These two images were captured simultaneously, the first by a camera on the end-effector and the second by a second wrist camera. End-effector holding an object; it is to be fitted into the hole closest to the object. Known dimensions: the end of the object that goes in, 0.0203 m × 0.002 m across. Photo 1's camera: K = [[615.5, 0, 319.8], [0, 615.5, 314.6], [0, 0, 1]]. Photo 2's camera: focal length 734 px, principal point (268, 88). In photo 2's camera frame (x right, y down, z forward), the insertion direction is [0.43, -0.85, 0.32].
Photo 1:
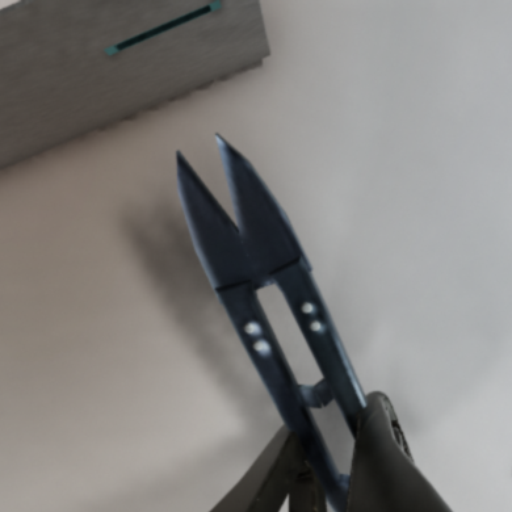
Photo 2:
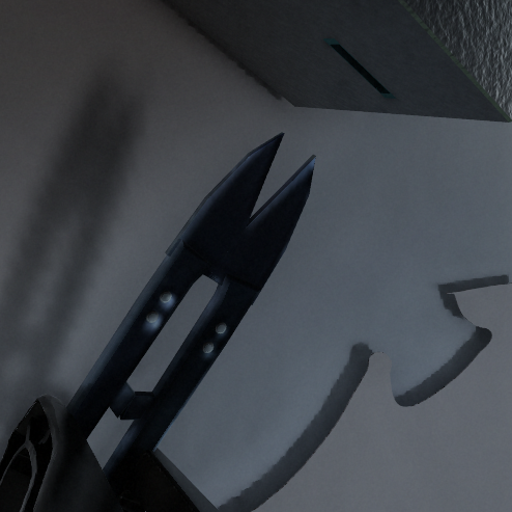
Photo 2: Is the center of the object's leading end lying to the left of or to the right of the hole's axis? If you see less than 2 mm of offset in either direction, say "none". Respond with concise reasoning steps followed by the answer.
Leading end at (298, 143), hole at (360, 69)
Gap along the axis ≈ 22.6 mm
Pushed straight in, it lands at (337, 61)
Its miss has a component of 24.2 px left
Scale that way ≈ 4.2 px/mm
Offset = 24.2 / 4.2 = 5.8 mm
Final answer: Left
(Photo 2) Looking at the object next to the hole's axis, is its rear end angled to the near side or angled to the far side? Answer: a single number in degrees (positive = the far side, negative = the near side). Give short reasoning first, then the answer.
If it were straight, the object would be seen about 74° from end-on
It's seen about 86° from end-on
Its rear end leans 86 - 74 = 12° to the far side, so its leading end points to the near side
Final answer: 12
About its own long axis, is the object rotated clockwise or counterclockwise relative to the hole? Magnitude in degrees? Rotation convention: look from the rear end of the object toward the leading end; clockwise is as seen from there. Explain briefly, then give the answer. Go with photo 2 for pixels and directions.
Across its leading end, its midline runs from (280, 130) to (316, 156)
Matched to the hole, that would run from (283, 132) to (314, 155)
So it's rolled about 13° counterclockwise
Final answer: Counterclockwise, 13 degrees
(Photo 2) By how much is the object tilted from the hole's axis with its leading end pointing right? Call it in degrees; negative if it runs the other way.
8
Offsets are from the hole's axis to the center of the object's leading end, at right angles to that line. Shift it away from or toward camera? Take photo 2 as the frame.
Toward
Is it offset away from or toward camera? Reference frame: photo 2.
Away
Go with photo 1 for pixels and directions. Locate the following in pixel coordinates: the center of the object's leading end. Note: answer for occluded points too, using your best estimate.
(196, 141)
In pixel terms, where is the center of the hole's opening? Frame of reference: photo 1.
(163, 28)
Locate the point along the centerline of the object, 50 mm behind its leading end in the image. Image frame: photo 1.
(289, 334)
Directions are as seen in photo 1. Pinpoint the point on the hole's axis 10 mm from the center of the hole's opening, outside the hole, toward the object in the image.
(182, 74)
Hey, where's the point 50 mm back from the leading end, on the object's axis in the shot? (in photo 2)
(175, 331)
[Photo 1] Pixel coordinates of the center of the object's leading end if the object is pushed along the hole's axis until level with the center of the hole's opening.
(154, 42)
